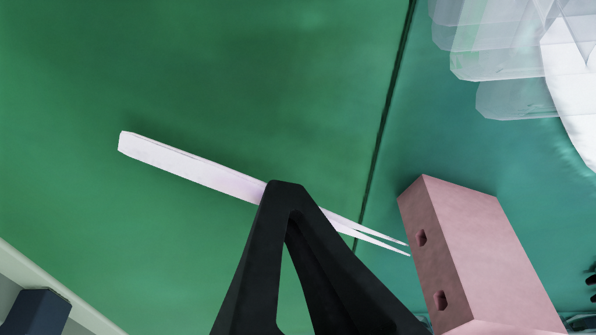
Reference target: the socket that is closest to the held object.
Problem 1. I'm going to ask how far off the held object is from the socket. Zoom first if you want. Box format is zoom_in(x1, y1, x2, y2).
zoom_in(340, 210, 440, 310)
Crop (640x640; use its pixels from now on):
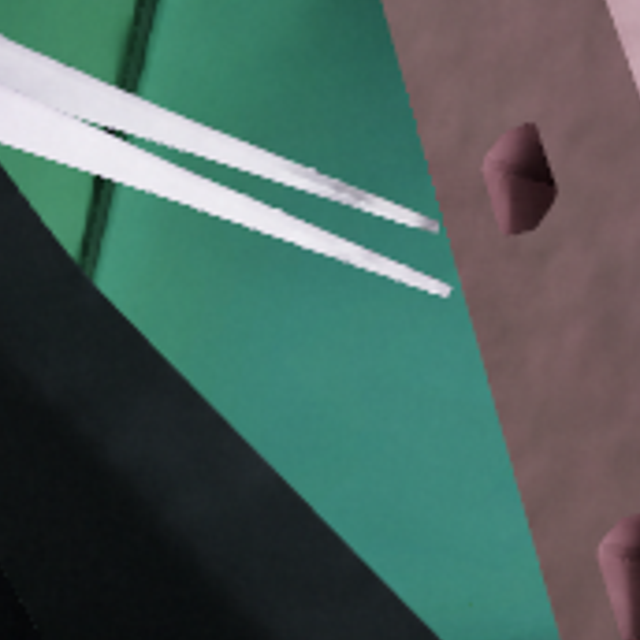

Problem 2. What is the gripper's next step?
Tilt the held object's rear end 7° toward the bottom of the picture and 4° nearer to the camera, pivoting on its leading end. Move the held object 6 mm toward the top of the picture and 2 mm further from the camera. Then slide it straight in.

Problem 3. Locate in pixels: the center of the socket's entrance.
(518, 180)

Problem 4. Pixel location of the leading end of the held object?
(440, 258)

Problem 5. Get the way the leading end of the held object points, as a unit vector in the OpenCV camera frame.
[0.90, 0.37, 0.24]

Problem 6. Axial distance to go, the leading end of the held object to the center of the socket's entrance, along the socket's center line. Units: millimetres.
7 mm

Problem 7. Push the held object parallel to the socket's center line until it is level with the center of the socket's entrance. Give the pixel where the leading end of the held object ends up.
(519, 276)
